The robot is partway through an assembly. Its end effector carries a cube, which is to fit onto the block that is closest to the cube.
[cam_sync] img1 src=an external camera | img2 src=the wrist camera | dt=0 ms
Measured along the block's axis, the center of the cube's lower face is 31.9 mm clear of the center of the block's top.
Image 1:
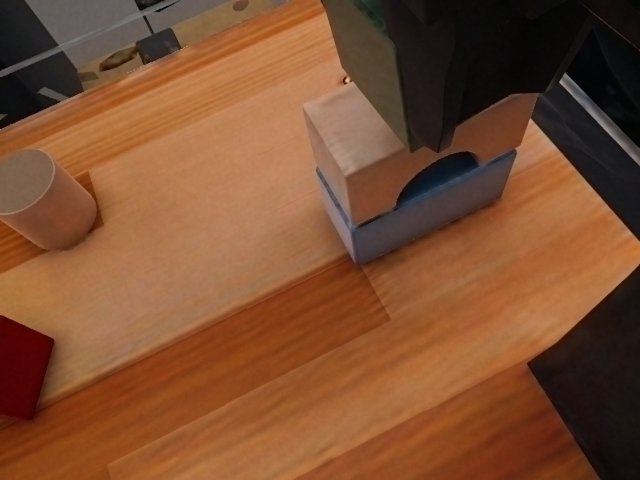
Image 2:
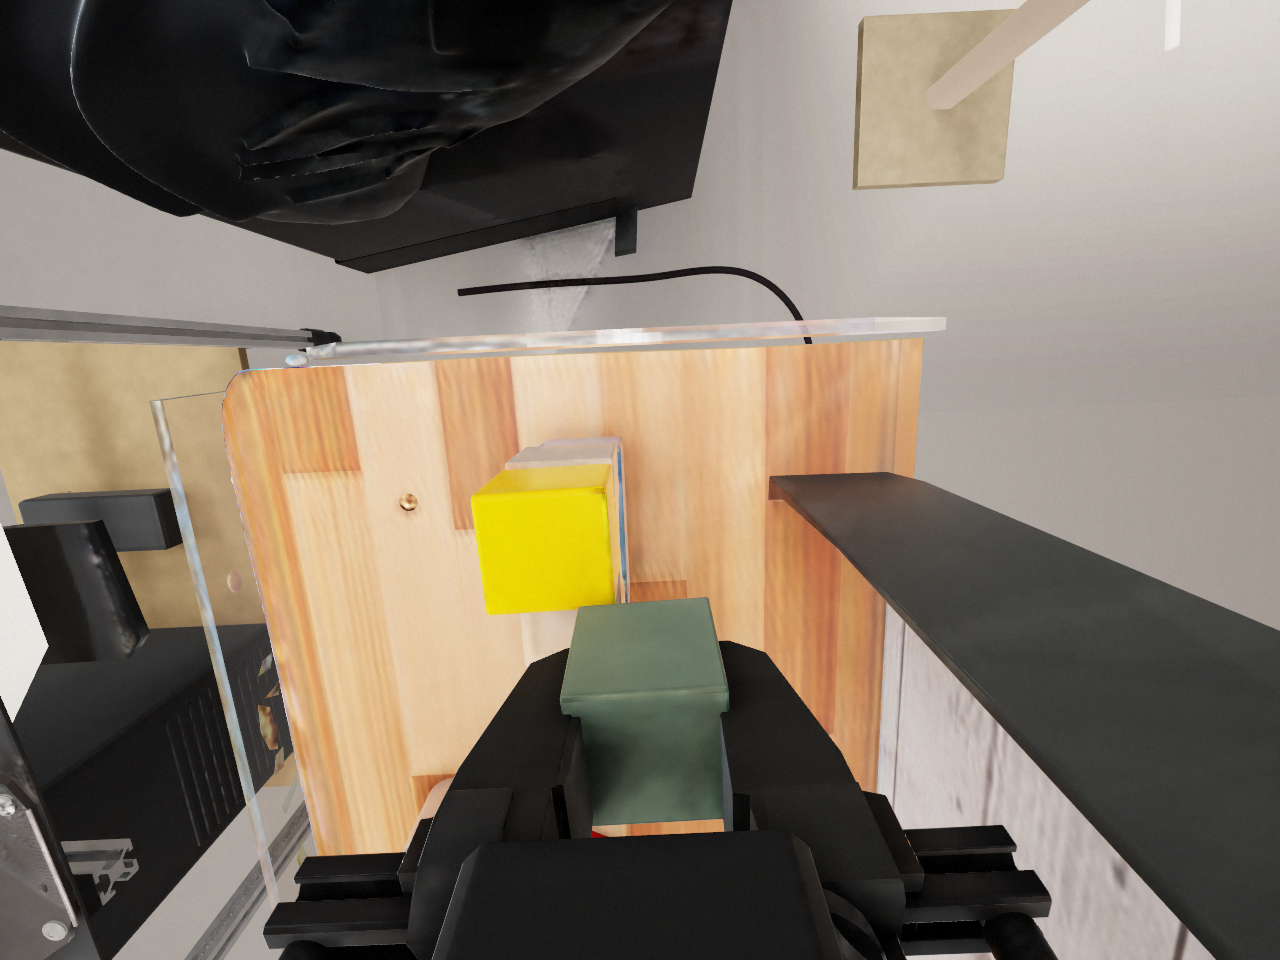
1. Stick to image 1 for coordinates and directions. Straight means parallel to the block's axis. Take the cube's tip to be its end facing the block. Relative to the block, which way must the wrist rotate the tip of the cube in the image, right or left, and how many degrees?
Left, 6 degrees

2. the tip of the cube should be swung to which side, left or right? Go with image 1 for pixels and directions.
left

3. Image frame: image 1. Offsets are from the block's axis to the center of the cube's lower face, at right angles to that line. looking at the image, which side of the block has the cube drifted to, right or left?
right

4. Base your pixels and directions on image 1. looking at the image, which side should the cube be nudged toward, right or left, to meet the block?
left

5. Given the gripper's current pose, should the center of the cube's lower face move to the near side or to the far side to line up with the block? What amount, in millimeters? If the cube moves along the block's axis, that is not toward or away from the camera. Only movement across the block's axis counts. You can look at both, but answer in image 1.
16.4 mm to the far side

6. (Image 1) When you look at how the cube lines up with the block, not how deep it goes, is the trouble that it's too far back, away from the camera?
No

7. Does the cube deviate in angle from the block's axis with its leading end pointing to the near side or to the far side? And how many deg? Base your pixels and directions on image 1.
2 degrees to the far side

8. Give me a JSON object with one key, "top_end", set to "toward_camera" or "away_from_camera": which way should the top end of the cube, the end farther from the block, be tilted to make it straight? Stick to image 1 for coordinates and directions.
{"top_end": "away_from_camera"}

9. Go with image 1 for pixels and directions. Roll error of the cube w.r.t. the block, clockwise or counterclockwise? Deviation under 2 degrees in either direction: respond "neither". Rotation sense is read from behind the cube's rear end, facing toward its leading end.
Counterclockwise

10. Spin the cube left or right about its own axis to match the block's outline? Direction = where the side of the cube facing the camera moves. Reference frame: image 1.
Left
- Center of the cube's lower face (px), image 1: x=436, y=71
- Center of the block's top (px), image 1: x=372, y=114
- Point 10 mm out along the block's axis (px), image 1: x=370, y=89
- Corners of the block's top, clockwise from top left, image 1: x=299, y=103, x=396, y=58, x=450, y=127, x=344, y=177
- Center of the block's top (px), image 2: x=570, y=617
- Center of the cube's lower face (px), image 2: x=648, y=657
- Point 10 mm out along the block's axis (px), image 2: x=566, y=634
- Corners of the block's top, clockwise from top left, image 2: x=513, y=567, x=619, y=562, x=625, y=664, x=524, y=669
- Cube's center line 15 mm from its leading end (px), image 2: x=649, y=706
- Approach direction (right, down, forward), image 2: [-0.01, -0.22, 0.98]
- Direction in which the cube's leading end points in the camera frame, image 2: [0.00, -0.33, 0.94]
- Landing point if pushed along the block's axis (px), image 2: x=645, y=596
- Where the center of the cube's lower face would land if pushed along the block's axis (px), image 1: x=428, y=161
